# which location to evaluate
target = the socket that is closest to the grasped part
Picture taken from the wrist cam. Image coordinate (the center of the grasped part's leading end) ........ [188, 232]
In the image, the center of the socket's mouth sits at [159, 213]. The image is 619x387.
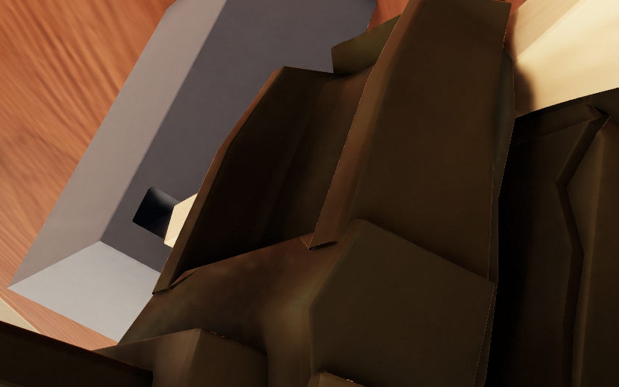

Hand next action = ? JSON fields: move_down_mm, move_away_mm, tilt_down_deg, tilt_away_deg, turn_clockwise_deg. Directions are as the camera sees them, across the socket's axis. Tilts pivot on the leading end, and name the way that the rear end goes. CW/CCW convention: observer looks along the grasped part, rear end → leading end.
{"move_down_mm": -4.6, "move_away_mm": 10.2, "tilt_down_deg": 1, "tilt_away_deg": -2, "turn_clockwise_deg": 9}
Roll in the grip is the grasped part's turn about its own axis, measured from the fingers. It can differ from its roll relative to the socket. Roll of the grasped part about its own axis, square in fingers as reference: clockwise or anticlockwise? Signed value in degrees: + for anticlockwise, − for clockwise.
1.9
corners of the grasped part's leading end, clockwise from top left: [173, 205], [212, 220], [202, 259], [162, 244]
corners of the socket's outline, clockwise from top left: [150, 184], [185, 204], [167, 241], [131, 221]
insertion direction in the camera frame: [-0.62, 0.30, 0.72]
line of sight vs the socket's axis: 25.7°
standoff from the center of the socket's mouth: 26.8 mm
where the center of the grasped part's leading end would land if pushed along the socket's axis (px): [116, 264]
